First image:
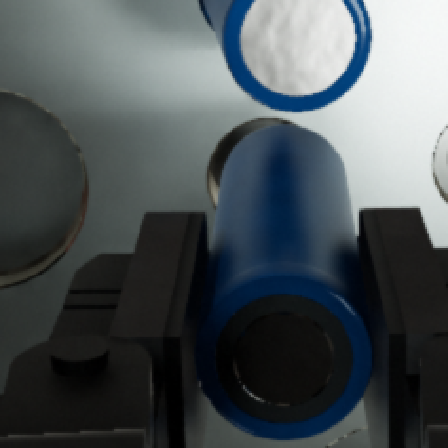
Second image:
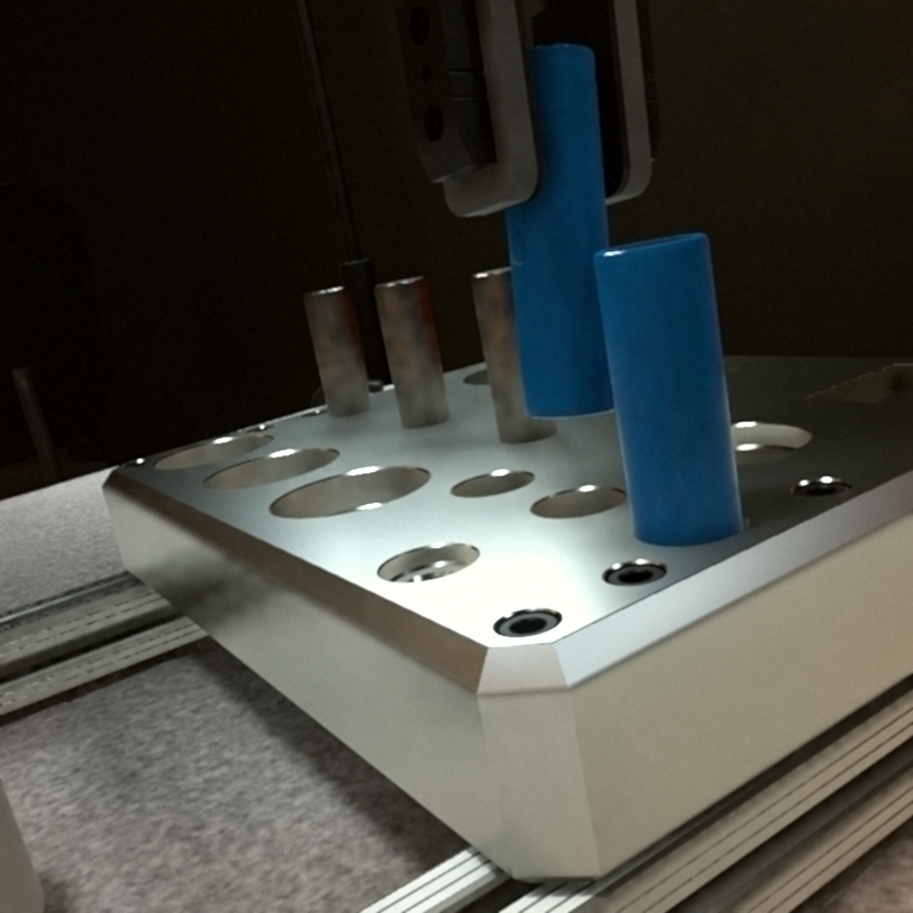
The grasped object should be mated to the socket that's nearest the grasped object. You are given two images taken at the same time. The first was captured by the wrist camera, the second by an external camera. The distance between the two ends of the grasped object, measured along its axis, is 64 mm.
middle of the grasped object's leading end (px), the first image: (284, 184)
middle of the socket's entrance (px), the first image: (267, 178)
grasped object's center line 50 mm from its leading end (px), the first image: (283, 310)
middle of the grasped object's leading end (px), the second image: (573, 411)
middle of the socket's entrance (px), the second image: (578, 502)
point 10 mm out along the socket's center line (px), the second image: (570, 453)
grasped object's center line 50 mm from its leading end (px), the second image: (549, 137)
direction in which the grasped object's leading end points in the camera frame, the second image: [0.11, 0.98, 0.16]
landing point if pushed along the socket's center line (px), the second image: (588, 506)
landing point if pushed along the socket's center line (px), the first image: (271, 153)
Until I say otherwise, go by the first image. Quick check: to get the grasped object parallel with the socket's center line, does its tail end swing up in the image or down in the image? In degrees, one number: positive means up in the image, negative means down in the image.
1
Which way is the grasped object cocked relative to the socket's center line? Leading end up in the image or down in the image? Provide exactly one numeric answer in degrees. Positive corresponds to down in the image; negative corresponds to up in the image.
-1
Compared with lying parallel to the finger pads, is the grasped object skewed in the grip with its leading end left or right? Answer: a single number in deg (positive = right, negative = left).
0
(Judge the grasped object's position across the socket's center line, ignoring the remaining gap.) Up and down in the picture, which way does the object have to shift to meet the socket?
Down
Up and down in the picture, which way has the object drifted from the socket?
Up
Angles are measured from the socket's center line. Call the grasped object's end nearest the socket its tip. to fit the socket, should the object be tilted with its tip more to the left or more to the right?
left
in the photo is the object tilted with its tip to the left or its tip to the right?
right
